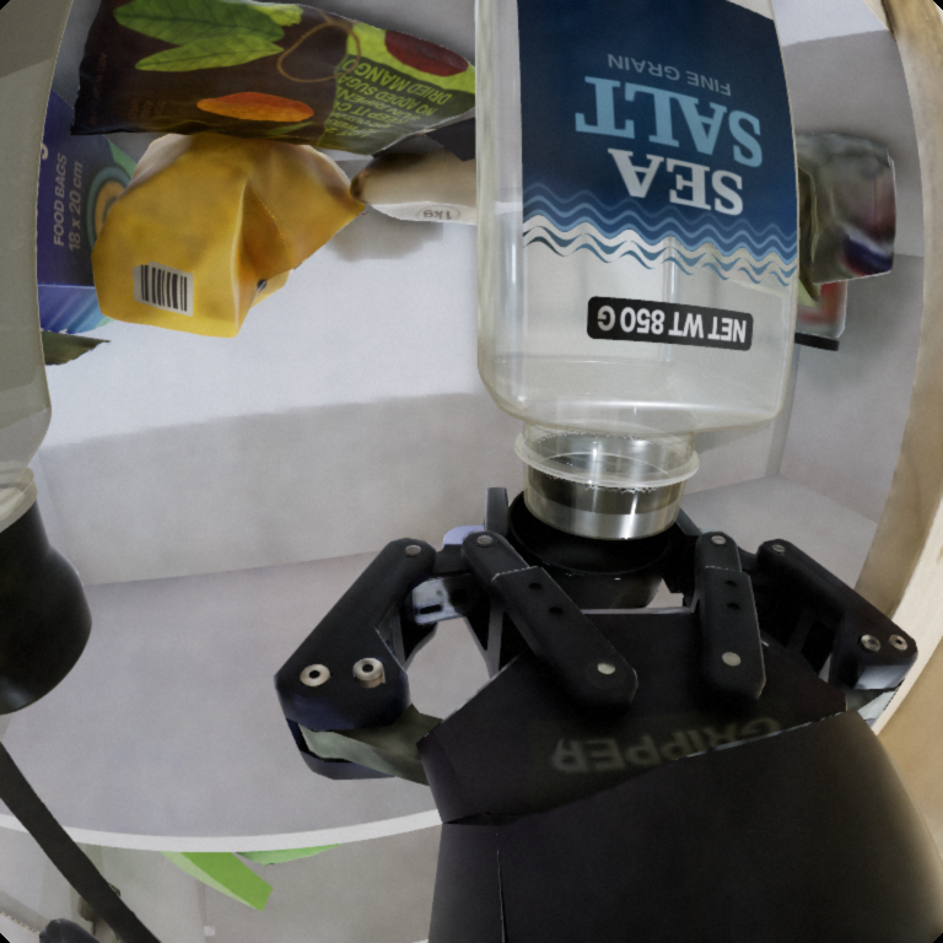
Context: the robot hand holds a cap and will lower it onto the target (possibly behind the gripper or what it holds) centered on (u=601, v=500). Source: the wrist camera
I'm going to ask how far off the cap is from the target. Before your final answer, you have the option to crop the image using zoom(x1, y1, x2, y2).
zoom(470, 420, 740, 690)
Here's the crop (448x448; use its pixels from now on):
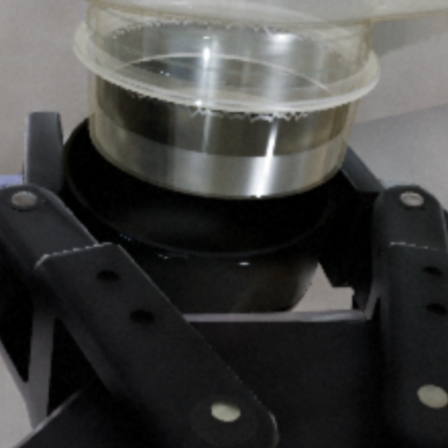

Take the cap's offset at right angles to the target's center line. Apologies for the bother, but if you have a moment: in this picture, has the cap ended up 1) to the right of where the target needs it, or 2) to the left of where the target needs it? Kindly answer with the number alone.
2

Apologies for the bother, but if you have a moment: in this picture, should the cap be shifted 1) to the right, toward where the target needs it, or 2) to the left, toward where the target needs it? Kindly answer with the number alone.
1
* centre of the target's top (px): (217, 134)

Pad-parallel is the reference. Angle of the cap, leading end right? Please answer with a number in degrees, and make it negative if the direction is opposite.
0
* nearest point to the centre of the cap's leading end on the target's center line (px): (213, 166)
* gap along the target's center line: 6.7 mm
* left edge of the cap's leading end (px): (62, 142)
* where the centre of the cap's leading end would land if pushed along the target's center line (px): (204, 132)

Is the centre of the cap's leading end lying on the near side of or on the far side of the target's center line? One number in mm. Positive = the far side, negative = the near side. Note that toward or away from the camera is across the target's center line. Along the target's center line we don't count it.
+0.2

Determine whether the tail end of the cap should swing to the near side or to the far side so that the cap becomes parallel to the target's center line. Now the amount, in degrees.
7° to the near side

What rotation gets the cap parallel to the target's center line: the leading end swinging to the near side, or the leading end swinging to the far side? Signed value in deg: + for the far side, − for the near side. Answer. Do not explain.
+7

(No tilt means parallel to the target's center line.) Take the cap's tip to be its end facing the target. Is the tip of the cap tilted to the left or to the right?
The tip is tilted to the right.

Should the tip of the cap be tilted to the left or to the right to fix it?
The tip should be tilted to the left.
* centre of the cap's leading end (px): (200, 164)
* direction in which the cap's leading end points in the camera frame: [0.00, -0.88, -0.48]
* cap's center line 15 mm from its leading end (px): (190, 225)
